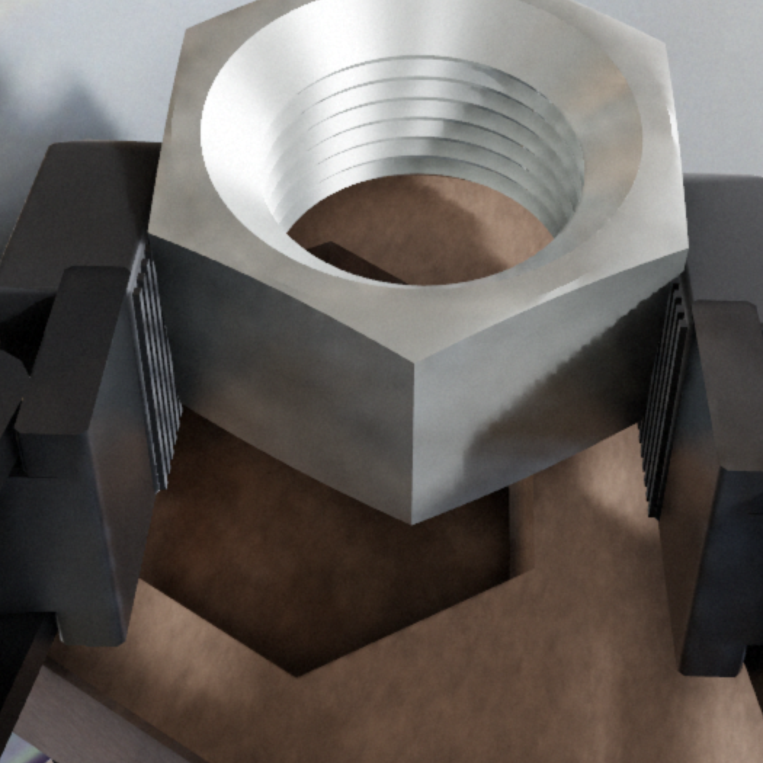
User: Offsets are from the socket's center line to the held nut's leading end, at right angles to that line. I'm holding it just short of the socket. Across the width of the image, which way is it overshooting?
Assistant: To the right.
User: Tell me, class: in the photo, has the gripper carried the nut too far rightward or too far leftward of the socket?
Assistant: It has carried it too far rightward.
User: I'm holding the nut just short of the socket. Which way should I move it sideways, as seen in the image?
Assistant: Left.
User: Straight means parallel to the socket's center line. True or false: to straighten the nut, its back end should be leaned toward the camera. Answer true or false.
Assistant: true
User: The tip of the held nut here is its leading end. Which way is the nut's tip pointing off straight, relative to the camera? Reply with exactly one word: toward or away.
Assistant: toward
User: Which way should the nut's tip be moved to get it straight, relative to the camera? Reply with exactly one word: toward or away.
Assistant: away
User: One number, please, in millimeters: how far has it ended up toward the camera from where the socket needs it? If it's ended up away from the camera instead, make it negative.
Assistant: -6.5 mm
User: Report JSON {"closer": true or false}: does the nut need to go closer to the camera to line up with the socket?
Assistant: {"closer": true}
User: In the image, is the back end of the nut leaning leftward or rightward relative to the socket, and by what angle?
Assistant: Leftward, 5.9°
